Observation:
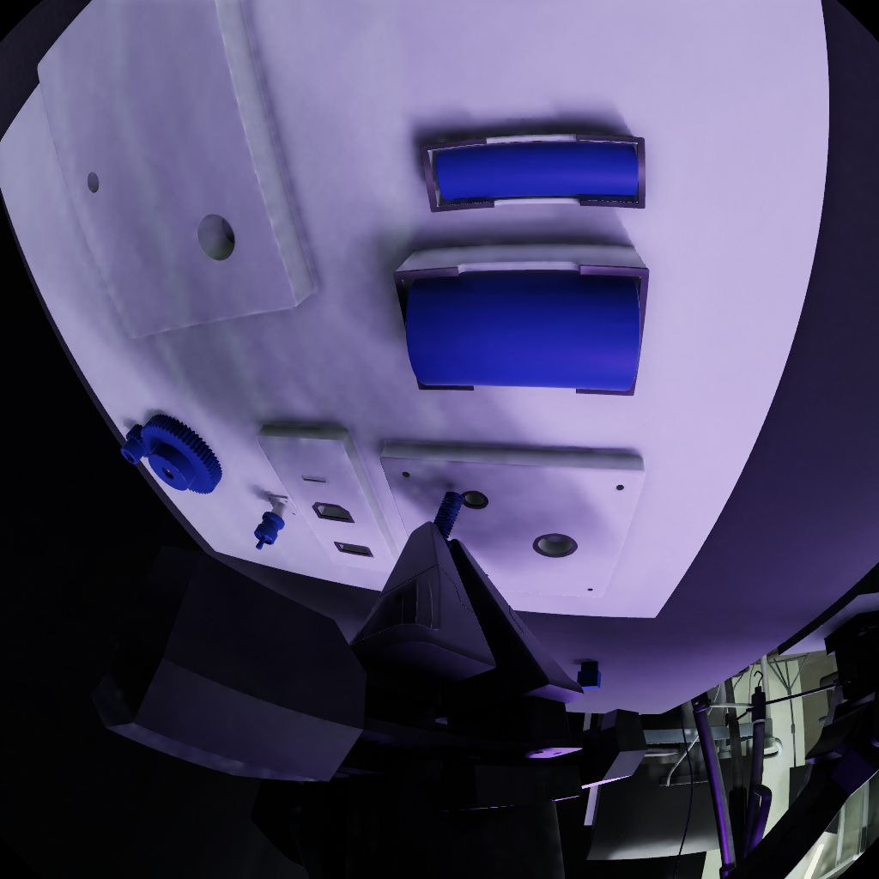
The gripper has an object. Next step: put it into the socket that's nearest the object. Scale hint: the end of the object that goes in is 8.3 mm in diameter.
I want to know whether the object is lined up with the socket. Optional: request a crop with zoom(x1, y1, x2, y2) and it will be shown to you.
zoom(400, 450, 520, 570)
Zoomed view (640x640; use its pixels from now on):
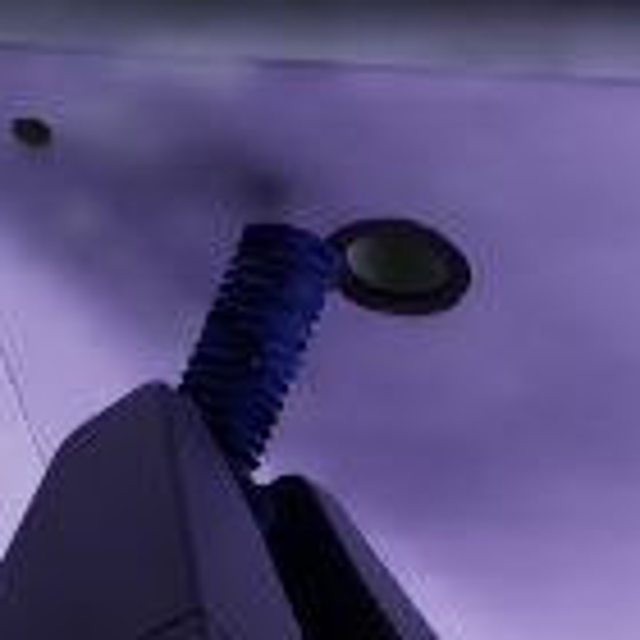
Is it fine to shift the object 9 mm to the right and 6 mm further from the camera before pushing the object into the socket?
Not yet. Tilt the object's rear end 7 deg to the right and 16 deg nearer to the camera, pivoting on its leading end. Then make that move, and push it straight in.
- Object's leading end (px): [293, 245]
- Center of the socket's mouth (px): [395, 268]
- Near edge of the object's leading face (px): [294, 225]
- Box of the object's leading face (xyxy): [244, 218, 342, 271]
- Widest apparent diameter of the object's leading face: 106 px
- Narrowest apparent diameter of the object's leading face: 37 px
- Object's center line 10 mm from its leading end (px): [247, 356]
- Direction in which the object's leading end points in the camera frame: [0.37, -0.81, 0.45]
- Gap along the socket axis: 5 mm
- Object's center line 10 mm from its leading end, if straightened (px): [266, 345]
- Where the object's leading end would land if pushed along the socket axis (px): [304, 202]
